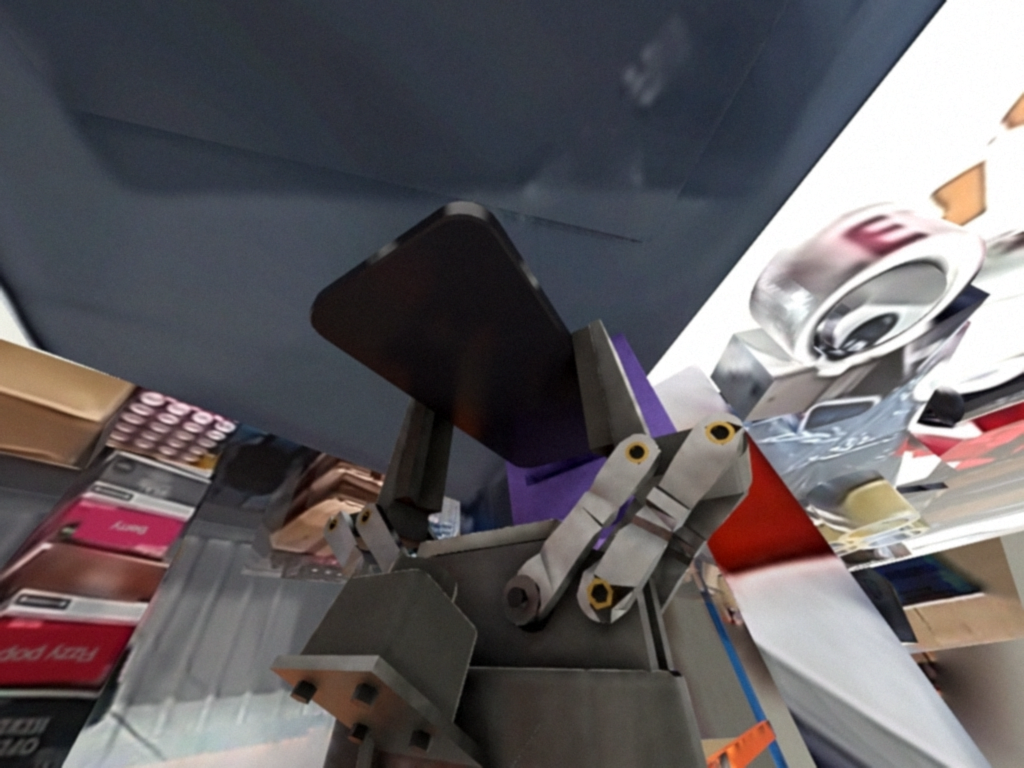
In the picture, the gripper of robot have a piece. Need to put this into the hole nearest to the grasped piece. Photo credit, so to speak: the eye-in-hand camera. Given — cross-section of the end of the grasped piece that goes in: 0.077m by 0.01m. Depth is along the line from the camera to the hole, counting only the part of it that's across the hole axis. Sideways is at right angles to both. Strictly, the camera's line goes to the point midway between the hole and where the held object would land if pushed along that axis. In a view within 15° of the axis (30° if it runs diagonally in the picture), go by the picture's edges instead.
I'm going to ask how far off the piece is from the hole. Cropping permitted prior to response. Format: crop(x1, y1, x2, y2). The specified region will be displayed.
crop(270, 130, 660, 520)
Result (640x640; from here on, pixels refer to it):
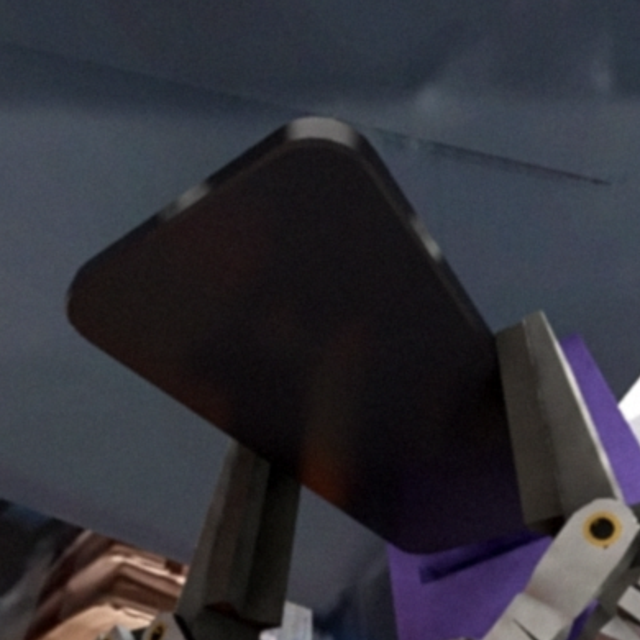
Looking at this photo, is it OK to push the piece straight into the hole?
No. Tilt the piece's rear end 2.3° farther from the camera, pivoting on its leading end. Roll it 7.9° counterclockwise, as seen from its rear end. Move the piece 1.7 mm left. Then slide it straight in.
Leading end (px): (497, 527)
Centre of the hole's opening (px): (503, 539)
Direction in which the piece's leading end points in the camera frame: [0.51, 0.51, 0.69]
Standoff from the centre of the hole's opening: 8.8 mm
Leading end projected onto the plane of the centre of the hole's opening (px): (505, 536)
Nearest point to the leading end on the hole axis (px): (494, 530)
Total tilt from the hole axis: 2.5°
